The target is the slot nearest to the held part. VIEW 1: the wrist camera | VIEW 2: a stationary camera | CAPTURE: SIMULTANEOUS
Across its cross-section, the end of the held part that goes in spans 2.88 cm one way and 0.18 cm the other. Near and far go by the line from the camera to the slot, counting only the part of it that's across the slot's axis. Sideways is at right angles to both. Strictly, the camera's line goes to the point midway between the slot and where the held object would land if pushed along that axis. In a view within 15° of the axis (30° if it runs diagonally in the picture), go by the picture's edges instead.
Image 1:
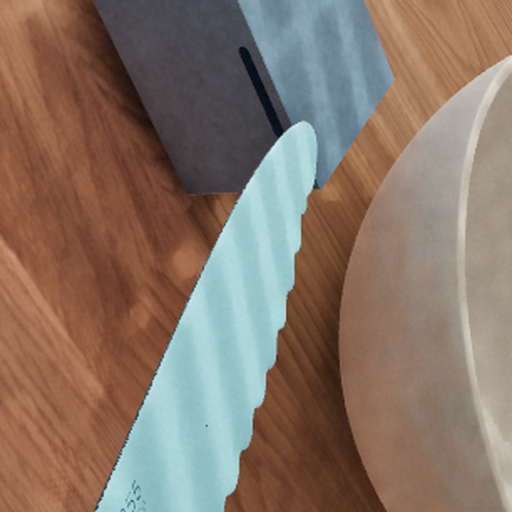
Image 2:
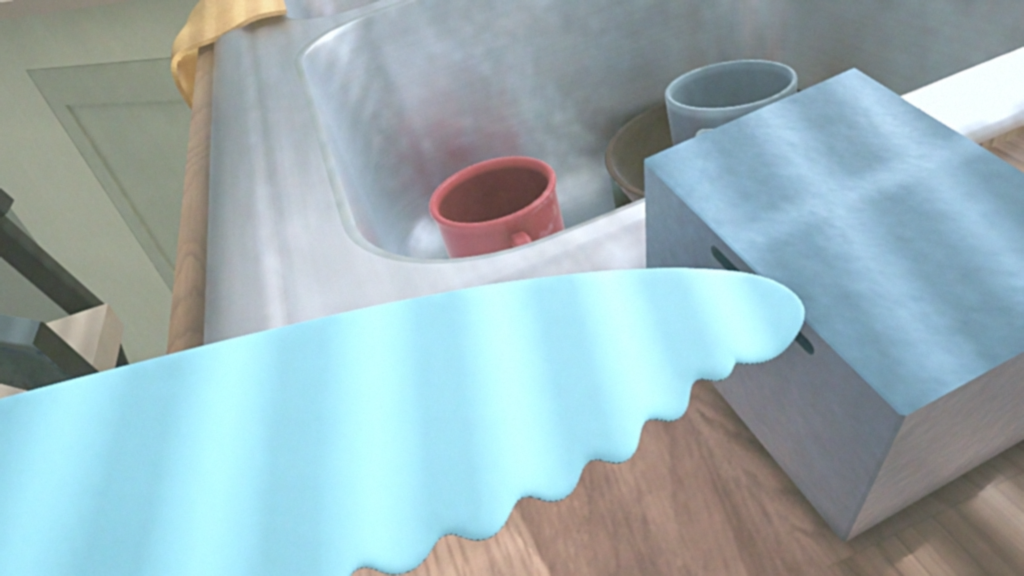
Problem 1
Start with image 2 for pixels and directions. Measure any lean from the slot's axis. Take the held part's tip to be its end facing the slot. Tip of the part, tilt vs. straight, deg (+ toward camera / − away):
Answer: -10.8°
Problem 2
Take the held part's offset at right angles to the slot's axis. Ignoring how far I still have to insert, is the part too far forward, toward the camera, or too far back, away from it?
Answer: It's too far forward.
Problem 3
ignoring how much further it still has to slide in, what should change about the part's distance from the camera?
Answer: make it farther
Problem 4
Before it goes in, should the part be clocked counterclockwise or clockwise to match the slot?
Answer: counterclockwise
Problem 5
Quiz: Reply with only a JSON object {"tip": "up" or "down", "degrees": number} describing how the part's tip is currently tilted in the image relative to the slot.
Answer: {"tip": "down", "degrees": 10.4}
